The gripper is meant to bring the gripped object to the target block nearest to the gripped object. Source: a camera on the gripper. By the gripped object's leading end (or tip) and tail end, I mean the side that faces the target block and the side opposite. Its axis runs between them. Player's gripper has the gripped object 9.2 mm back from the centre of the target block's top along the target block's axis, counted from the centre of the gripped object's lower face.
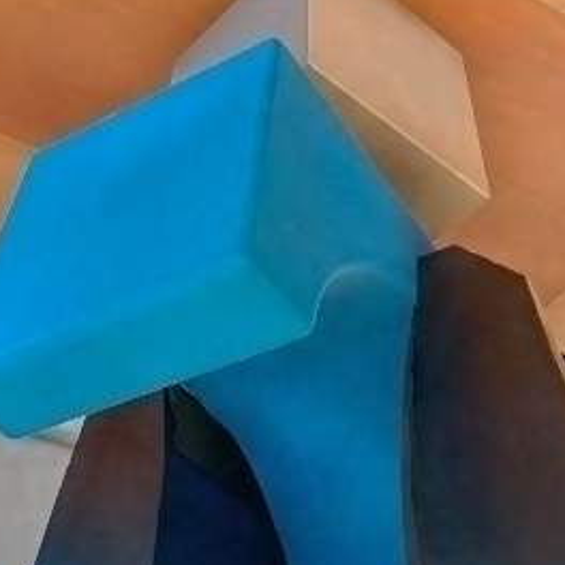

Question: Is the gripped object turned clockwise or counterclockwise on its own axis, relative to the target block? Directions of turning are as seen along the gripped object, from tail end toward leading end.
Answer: clockwise

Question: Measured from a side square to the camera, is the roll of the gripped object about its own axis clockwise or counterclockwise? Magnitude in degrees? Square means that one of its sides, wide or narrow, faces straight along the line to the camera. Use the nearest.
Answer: counterclockwise, 35°

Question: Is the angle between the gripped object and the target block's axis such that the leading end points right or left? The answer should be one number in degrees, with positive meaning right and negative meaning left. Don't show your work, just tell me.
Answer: 3

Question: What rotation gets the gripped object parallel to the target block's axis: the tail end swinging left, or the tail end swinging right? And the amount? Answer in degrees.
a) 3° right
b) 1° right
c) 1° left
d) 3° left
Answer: a

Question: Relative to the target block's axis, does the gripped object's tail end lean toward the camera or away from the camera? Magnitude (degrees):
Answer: 0°

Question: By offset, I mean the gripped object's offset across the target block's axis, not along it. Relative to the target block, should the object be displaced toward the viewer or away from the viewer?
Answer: Toward the viewer

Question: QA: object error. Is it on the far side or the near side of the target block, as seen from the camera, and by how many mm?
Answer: Far side, 3 mm
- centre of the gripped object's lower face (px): (312, 281)
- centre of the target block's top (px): (318, 206)
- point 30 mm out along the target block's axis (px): (317, 429)
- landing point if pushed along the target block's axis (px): (312, 223)
